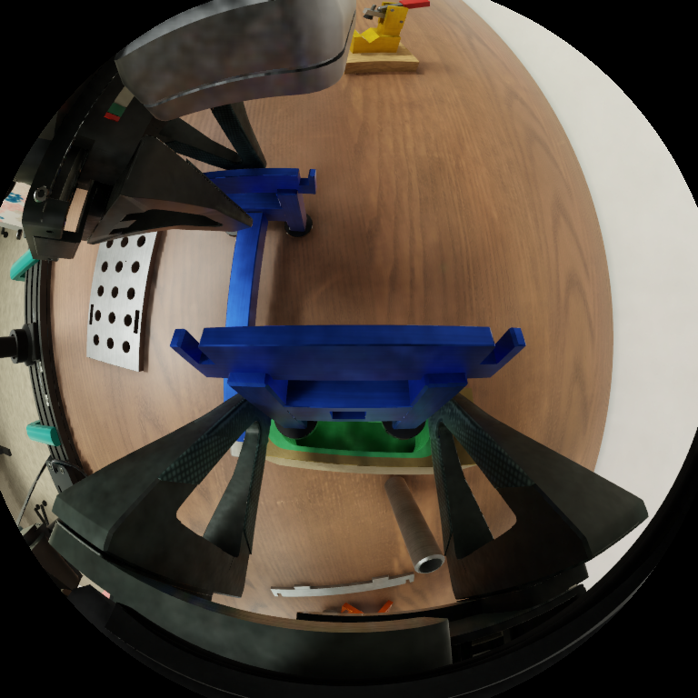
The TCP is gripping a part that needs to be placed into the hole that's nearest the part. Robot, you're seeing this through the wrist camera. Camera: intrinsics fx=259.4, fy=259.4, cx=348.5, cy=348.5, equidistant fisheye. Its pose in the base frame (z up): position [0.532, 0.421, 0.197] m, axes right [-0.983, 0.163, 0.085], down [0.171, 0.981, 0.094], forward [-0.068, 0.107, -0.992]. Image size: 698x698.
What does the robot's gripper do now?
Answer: Tilt the part's back end 4 degrees up in the image, pivoting on its leading end. Roll it 4 degrees clockwise, as seen from its back end. Shift the part 2.2 mm right and 2.7 mm down in the image. Then guide it straight in.

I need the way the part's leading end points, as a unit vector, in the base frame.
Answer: [0.00, 0.55, -0.84]

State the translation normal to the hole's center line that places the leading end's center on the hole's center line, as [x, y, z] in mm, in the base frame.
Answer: [-1.7, 2.4, 1.8]
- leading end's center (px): [349, 418]
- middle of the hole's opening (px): [354, 426]
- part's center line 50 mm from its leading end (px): [347, 384]
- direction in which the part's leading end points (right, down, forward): [0.02, 0.46, 0.89]
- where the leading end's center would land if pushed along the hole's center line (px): [350, 420]
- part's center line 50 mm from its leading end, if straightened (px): [345, 375]
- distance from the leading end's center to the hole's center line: 3.5 mm
